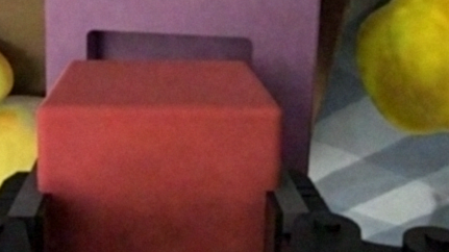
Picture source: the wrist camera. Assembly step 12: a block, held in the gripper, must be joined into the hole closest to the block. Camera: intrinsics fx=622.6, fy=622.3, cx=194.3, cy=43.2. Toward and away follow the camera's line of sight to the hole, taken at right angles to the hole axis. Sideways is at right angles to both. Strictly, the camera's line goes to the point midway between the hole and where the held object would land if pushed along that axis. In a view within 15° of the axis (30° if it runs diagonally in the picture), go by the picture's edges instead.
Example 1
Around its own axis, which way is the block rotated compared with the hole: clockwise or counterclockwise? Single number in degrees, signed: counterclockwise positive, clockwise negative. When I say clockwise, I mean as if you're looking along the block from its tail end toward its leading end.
0
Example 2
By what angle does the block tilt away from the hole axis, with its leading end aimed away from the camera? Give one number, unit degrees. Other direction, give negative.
+6
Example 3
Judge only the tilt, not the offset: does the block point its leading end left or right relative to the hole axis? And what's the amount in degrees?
10° left
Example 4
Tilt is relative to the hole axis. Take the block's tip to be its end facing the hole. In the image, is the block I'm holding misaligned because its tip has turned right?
No
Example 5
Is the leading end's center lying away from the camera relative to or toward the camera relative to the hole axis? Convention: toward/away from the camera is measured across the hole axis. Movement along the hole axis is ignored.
Away
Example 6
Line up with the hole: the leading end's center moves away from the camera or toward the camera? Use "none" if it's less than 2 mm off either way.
Toward
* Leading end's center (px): (157,145)
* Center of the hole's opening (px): (166,115)
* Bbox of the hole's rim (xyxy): [86, 29, 253, 201]
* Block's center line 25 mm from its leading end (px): (158,180)
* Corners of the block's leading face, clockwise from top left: (68,59), (246,60), (240,226), (71,229)
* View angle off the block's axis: 19°
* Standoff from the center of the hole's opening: 15.6 mm
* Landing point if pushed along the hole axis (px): (167,128)
